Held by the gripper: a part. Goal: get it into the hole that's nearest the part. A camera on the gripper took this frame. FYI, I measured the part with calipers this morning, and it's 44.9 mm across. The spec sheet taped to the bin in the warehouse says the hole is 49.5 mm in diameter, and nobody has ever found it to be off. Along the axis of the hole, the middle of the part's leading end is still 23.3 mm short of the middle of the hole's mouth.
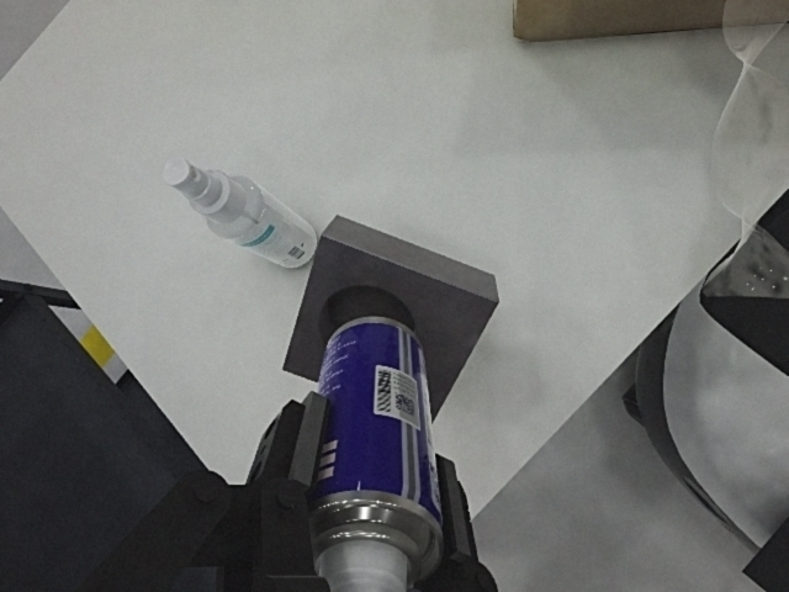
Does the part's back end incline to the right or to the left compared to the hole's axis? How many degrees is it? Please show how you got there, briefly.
Leading end at x=374, y=357
50 mm back along its center line: x=369, y=442
If it were straight, that would be at x=351, y=438
The difference has a component of 18.4 px to the right
At about 2.81 px/mm, that's 18.4 / 2.81 = 6.5 mm
Its back end leans asin(6.5 / 50) = 7° that way, so its leading end points to the left
Final answer: 7 degrees right
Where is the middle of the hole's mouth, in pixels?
x=366, y=329
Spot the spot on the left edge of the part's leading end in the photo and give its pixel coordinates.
x=326, y=346
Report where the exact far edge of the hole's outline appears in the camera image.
x=355, y=366
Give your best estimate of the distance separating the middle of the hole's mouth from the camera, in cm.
22.4 cm
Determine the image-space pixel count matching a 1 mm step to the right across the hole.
2.0
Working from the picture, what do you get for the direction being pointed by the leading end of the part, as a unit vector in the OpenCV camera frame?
[-0.01, -0.48, 0.88]
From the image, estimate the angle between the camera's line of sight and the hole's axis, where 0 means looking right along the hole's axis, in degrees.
33
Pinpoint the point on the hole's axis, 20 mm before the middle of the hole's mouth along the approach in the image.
x=358, y=351
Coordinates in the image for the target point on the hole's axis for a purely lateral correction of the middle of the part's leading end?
x=357, y=355
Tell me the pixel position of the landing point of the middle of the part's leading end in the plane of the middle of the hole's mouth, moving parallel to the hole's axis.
x=382, y=330
